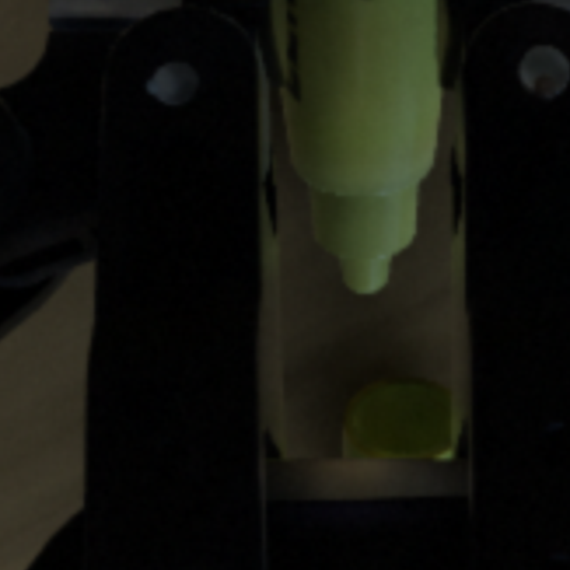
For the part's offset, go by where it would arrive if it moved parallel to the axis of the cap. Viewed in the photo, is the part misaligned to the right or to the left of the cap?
Left
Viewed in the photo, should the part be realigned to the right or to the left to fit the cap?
Right
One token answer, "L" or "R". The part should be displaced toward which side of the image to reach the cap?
R
